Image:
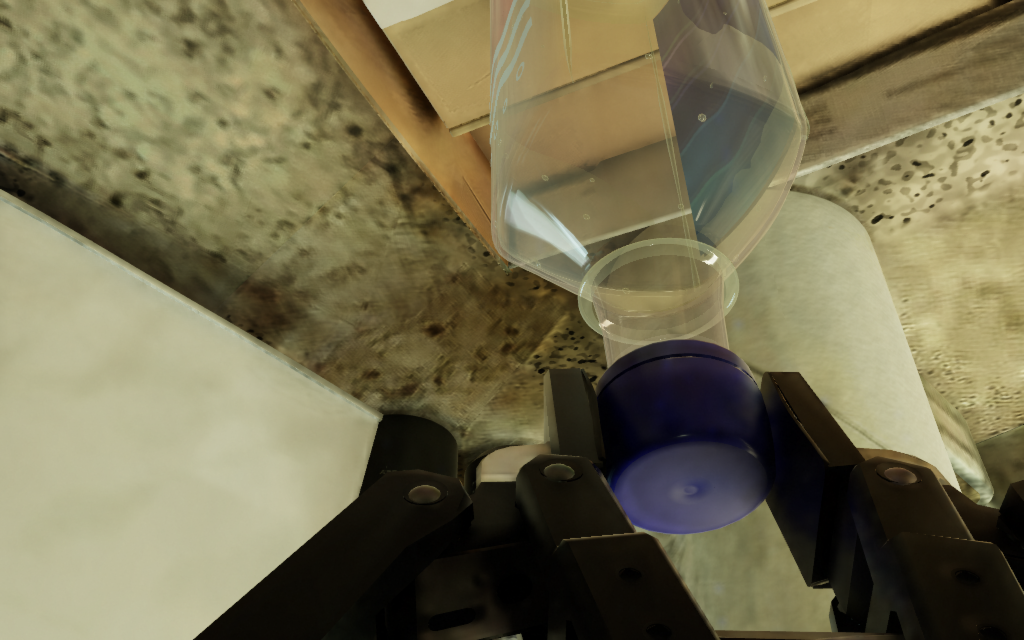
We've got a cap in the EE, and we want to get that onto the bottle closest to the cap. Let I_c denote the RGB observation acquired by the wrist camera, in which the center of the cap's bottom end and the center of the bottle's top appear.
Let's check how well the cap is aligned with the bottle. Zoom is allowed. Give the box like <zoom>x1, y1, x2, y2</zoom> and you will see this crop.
<zoom>530, 290, 810, 570</zoom>
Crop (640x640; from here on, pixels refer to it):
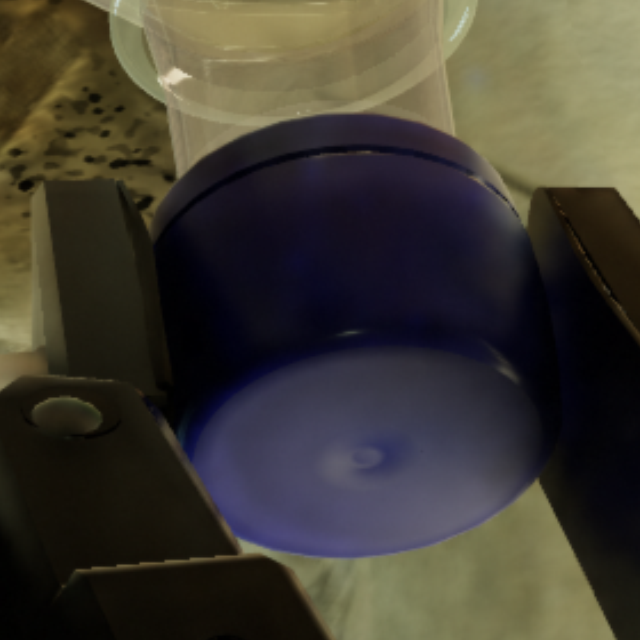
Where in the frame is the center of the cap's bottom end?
[326, 238]
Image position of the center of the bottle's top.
[319, 186]
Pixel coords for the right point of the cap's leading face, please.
[513, 210]
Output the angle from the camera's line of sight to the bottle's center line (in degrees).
55 degrees
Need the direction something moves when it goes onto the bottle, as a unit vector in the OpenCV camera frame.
[-0.02, -0.78, 0.63]
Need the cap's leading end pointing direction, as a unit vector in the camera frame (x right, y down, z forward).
[0.00, -0.68, 0.73]
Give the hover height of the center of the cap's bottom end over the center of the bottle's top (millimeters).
4.7 mm
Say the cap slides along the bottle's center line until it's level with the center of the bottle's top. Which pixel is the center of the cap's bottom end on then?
[319, 191]
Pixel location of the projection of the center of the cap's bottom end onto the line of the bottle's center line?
[326, 233]
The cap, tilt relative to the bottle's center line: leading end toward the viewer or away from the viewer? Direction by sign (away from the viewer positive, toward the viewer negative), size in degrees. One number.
8
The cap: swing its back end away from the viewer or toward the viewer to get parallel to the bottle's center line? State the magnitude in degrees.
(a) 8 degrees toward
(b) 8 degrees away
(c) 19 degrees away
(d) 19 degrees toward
b
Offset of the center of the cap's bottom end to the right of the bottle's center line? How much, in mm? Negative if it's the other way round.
-0.1
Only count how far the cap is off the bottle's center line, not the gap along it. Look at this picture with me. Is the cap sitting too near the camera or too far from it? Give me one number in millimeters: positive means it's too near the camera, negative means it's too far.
-0.7 mm
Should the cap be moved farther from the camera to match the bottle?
No
